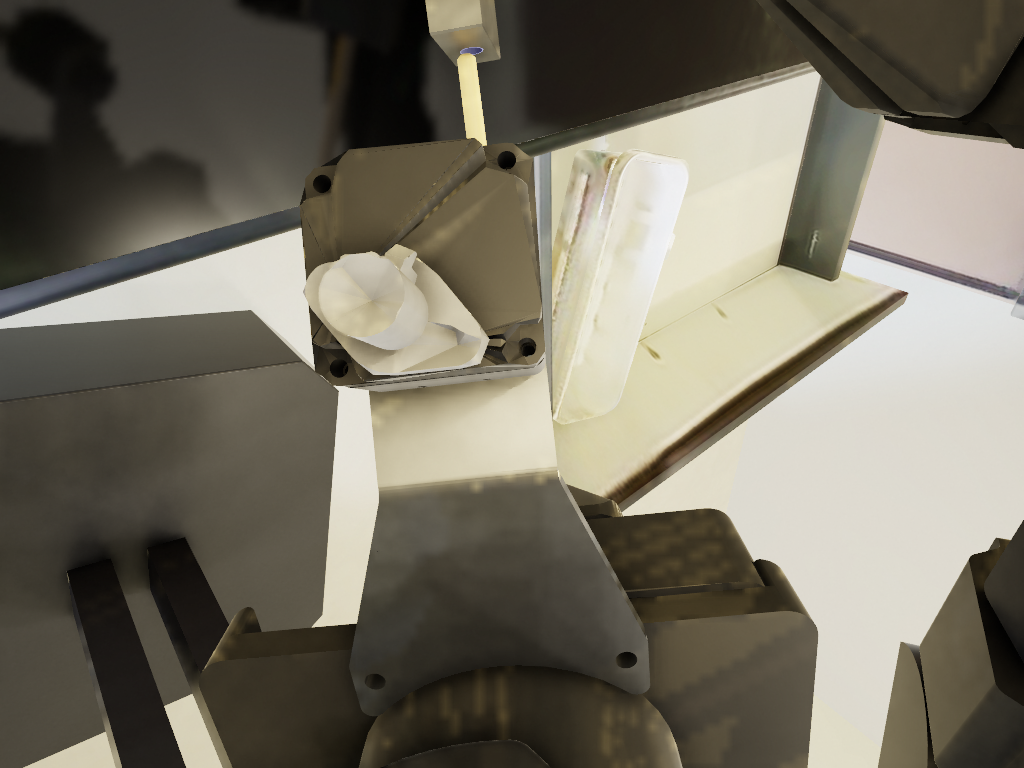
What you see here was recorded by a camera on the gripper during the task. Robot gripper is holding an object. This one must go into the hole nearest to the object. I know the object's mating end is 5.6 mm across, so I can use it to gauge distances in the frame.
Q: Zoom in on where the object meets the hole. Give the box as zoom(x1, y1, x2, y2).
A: zoom(410, 10, 550, 150)
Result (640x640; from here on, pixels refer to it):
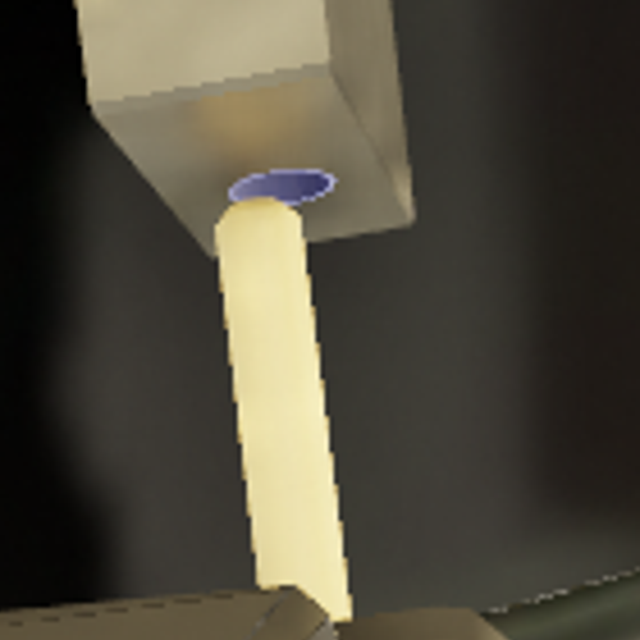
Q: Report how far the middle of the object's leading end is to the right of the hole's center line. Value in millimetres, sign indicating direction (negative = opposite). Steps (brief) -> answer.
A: Leading end at (255, 206), hole at (281, 187)
Gap along the axis ≈ 1.9 mm
Pushed straight in, it lands at (251, 174)
Its miss has a component of 28.0 px to the left
Scale that way ≈ 15.63 px/mm
Offset = 28.0 / 15.63 = 1.8 mm
So: -1.8
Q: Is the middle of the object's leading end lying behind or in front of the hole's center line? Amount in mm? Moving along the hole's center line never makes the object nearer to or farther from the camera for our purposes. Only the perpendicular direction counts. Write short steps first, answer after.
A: Leading end at (255, 206), hole at (281, 187)
Gap along the axis ≈ 1.9 mm
Pushed straight in, it lands at (251, 174)
Its miss has a component of 16.7 px toward the viewer
Scale that way ≈ 5.02 px/mm
Offset = 16.7 / 5.02 = 3.3 mm
So: In front, 3.3 mm
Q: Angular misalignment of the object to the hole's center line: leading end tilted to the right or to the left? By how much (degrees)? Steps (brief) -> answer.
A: Leading end at (255, 206)
10 mm back along its center line: (276, 374)
If it were straight, that would be at (276, 374)
The difference has a component of 0.4 px to the right
At about 15.57 px/mm, that's 0.4 / 15.57 = 0.0 mm
Its back end leans asin(0.0 / 10) = 0° that way
So: 0 degrees
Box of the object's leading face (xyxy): [213, 192, 298, 220]
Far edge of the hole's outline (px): (283, 203)
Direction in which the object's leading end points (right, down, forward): [-0.12, -0.97, -0.20]
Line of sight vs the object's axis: 74 degrees
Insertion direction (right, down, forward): [-0.12, -0.97, -0.21]
